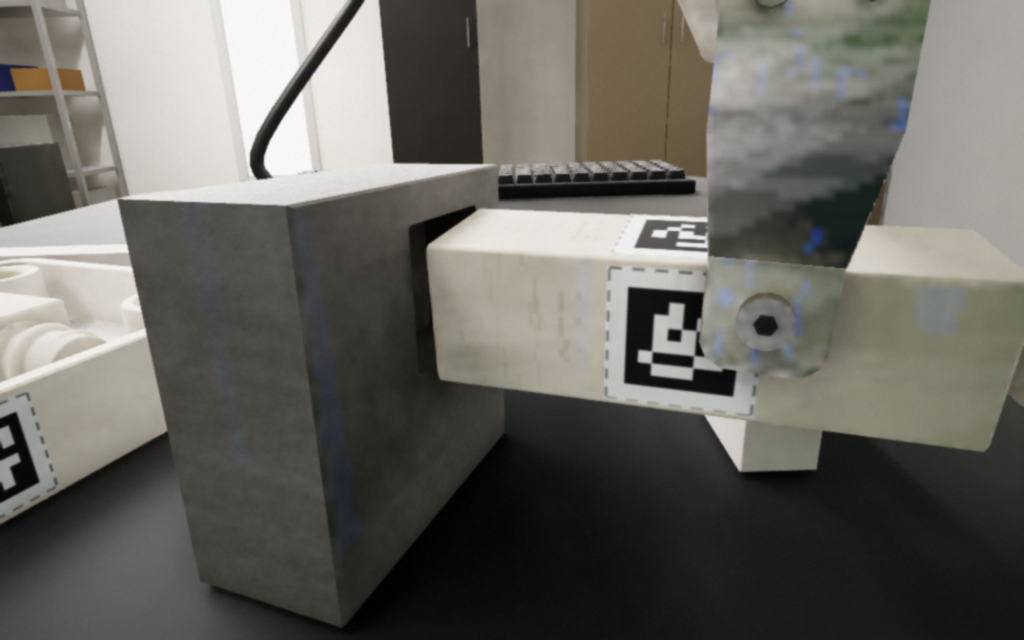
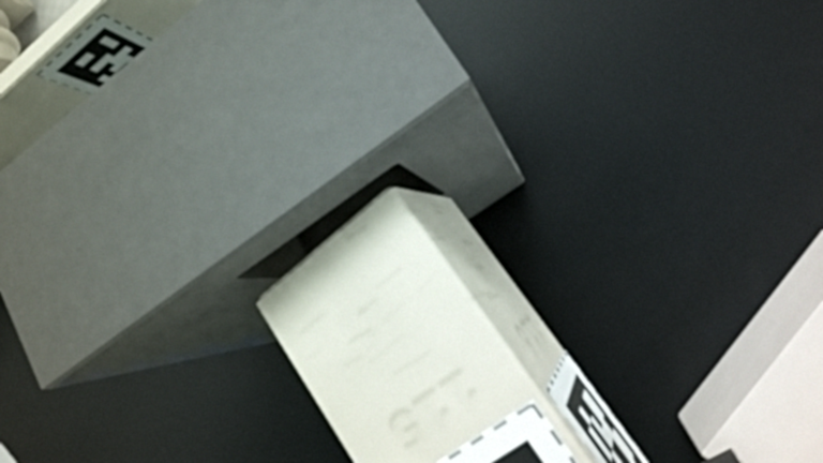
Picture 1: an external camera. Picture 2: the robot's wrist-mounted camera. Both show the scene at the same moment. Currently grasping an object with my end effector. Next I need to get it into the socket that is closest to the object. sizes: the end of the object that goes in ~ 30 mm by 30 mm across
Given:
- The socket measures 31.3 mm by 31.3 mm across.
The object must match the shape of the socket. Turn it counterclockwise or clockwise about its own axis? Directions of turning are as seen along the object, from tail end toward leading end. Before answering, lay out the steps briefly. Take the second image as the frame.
Across its leading end, its midline runs from (302, 292) to (424, 190)
Matched to the socket, that would run from (297, 293) to (427, 191)
So it's rolled about 6° counterclockwise
Answer: Clockwise
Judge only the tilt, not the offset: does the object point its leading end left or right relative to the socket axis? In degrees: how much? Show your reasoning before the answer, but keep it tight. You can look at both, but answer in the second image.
Leading end at (360, 243)
30 mm back along its center line: (460, 388)
If it were straight, that would be at (450, 395)
The difference has a component of 11.6 px right
At about 6.06 px/mm, that's 11.6 / 6.06 = 1.9 mm
Its tail end leans asin(1.9 / 30) = 4° that way, so its leading end points left
Answer: 4 deg left
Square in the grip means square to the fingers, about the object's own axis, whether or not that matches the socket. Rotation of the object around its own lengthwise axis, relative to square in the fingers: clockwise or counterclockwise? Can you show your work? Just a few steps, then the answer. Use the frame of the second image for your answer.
Across its leading end, its midline runs from (302, 292) to (424, 190)
Square in the fingers, that would run from (298, 293) to (427, 191)
So it's rolled about 6° counterclockwise
Answer: Counterclockwise
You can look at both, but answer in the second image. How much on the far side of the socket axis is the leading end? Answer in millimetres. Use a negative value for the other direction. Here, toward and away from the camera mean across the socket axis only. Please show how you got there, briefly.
The second image: leading end at (360, 243), socket at (352, 230)
The first image: leading end at (458, 290), socket at (449, 284)
Let g be the gap along the axis, d the offset away from the second image's camera, and s the offset to the right in the second image
s ≈ 0.1 mm
In the second image it looks 2.7 mm out along the axis: 0.96 g + 0.27 d = 2.7
In the first image it looks 1.1 mm across the axis (down is positive): 1.0 d = 1.1
Solving: g = 2.5 mm, d = 1.1 mm
Answer: +1.1
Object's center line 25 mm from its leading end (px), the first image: (568, 299)
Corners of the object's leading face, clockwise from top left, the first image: (423, 245), (478, 207), (485, 323), (437, 381)
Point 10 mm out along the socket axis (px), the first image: (490, 287)
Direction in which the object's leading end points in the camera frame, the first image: [-0.95, -0.09, 0.29]
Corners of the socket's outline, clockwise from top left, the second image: (234, 278), (397, 162), (445, 193), (321, 278)
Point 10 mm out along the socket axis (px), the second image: (381, 278)
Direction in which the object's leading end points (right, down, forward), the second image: [-0.57, -0.80, 0.21]
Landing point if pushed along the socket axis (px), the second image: (353, 231)
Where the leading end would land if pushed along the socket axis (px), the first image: (448, 289)
